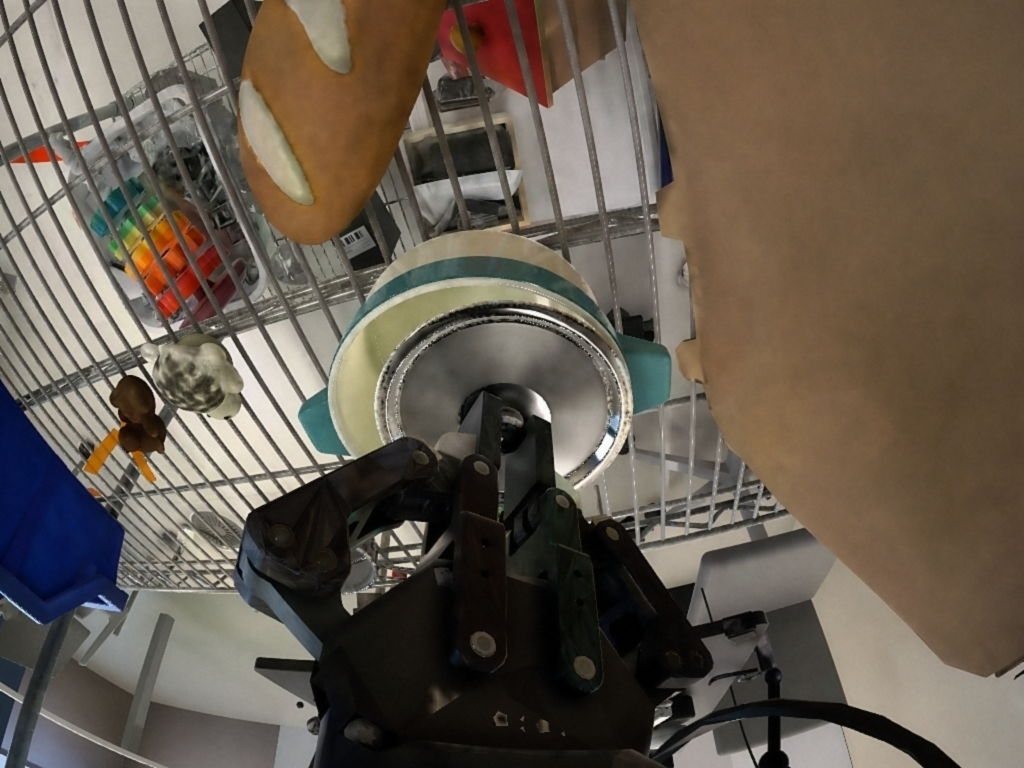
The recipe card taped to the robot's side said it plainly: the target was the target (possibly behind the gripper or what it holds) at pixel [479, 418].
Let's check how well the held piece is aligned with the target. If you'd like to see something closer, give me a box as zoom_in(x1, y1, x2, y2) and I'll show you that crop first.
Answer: zoom_in(230, 90, 830, 690)
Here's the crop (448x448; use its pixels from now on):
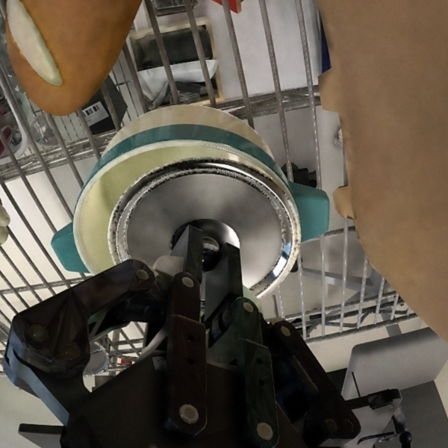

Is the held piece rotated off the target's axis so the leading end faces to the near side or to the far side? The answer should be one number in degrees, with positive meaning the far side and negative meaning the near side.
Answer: 5

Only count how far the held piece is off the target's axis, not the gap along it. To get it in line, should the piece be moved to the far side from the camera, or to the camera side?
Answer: To the far side from the camera, 8.1 mm.

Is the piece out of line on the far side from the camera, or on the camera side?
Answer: On the camera side, 8.1 mm.
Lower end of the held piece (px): [204, 243]
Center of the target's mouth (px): [186, 245]
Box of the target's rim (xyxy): [77, 146, 294, 312]
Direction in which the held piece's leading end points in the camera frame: [-0.02, -0.55, 0.84]
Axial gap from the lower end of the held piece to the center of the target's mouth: 7.1 mm
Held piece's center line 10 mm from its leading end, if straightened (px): [204, 256]
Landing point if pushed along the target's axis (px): [204, 234]
